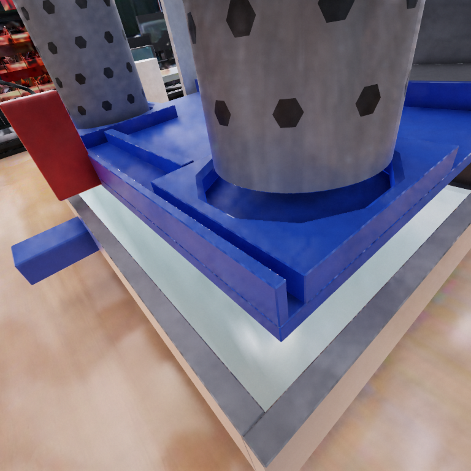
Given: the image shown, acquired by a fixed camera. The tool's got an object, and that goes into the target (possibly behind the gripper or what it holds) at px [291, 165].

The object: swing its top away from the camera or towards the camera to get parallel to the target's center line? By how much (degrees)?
towards, 1°
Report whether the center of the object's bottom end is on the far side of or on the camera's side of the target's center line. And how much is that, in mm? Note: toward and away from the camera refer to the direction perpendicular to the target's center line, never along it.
far side, 3.7 mm
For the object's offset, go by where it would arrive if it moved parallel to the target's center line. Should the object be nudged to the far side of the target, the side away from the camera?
No
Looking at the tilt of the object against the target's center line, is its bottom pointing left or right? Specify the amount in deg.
left, 1°
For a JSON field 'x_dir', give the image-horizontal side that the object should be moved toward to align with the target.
left
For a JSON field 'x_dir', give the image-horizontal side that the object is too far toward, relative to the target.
right
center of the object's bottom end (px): [297, 153]
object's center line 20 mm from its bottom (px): [297, 88]
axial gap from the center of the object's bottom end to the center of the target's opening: 2.6 mm
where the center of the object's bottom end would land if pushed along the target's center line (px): [297, 160]
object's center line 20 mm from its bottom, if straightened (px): [295, 88]
